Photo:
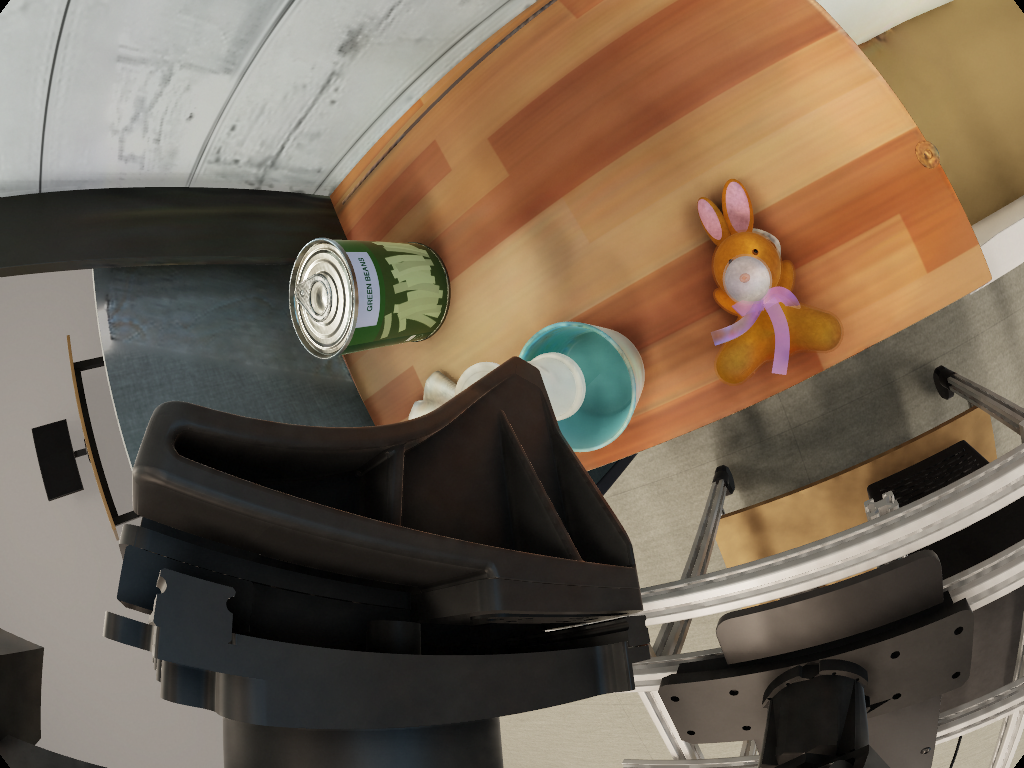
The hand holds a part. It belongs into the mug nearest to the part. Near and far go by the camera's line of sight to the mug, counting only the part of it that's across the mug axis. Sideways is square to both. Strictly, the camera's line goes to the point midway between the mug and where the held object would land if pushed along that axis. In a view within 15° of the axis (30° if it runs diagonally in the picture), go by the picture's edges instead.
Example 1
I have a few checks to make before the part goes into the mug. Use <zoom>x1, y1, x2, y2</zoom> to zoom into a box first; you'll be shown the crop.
<zoom>470, 290, 700, 520</zoom>
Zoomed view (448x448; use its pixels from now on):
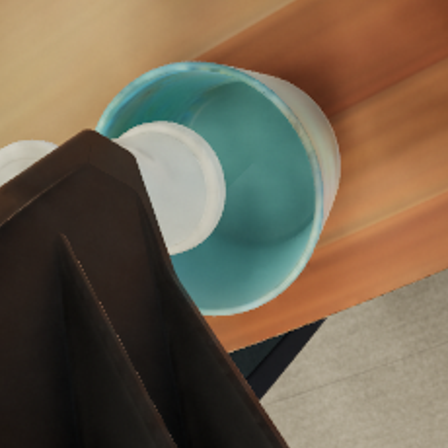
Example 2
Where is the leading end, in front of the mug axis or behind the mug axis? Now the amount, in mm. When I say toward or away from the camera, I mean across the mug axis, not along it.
4.5 mm behind
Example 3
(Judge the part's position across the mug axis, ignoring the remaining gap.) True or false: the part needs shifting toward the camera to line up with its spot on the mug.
True
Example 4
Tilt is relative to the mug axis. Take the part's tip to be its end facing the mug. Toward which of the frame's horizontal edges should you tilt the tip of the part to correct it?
Toward the top edge
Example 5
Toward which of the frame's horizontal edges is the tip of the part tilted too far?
Toward the bottom edge
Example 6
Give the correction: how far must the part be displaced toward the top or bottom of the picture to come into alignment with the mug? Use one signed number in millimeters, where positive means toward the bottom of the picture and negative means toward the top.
+4.1 mm
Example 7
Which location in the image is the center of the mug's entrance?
[196, 192]
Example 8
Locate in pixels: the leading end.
[166, 186]
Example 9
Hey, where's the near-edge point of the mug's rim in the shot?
[301, 141]
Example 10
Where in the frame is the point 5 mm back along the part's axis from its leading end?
[156, 190]
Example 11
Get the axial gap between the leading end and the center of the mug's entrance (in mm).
3.2
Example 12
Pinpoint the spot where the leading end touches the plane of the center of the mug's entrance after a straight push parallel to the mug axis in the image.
[172, 184]
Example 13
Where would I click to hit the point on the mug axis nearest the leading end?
[190, 195]
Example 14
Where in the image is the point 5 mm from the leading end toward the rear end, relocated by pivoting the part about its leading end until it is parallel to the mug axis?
[156, 191]
